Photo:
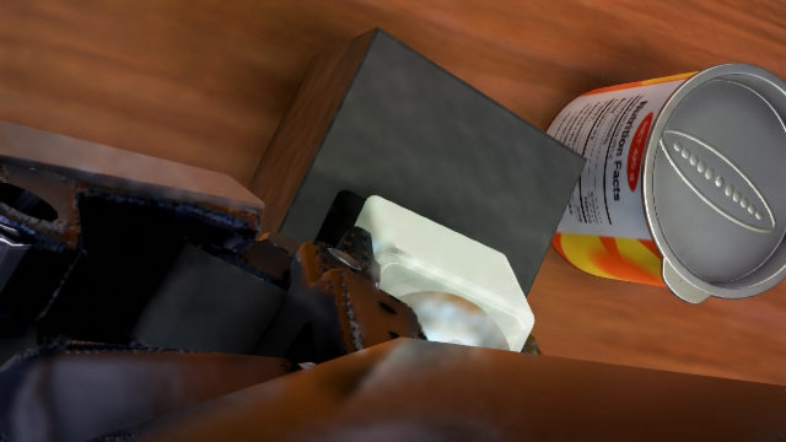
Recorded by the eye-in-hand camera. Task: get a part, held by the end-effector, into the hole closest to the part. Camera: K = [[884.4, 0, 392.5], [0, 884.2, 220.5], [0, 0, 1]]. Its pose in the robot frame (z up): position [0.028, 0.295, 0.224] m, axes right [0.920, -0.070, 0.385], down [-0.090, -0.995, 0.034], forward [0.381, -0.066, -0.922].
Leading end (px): [407, 293]
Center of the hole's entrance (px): [373, 293]
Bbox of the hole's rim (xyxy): [269, 185, 469, 396]
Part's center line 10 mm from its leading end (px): [409, 302]
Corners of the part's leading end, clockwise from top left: [369, 191], [509, 256], [443, 393], [304, 331]
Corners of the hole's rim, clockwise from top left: [340, 185], [469, 255], [405, 396], [269, 334]
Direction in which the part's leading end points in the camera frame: [-0.04, -0.11, 0.99]
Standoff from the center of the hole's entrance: 9.7 mm
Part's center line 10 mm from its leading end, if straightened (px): [425, 298]
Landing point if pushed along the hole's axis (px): [391, 289]

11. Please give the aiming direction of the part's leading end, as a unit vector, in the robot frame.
[0.36, 0.04, -0.93]

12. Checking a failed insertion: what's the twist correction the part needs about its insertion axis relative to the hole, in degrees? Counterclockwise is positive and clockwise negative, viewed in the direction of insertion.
-3°

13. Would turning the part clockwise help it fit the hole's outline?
Yes.

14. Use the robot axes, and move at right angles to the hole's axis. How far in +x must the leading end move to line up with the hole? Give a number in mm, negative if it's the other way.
-4.5

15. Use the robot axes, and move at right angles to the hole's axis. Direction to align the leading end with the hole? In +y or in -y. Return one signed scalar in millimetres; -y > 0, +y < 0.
0.4

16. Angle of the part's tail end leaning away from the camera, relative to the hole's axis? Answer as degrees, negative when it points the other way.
-19

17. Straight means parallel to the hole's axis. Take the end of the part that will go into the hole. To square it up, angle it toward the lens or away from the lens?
Toward the lens

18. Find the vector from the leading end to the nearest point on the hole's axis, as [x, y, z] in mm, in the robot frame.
[-4.5, -0.4, 0.0]

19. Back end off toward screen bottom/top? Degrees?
Toward screen bottom, 10°

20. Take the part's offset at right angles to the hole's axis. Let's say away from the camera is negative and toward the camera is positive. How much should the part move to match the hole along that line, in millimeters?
+4.1 mm

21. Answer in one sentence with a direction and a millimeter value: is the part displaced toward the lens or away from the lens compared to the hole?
It is displaced 4.1 mm away from the lens.

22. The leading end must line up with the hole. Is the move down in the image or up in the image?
Down

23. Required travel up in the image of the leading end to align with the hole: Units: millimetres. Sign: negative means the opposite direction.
-2.0
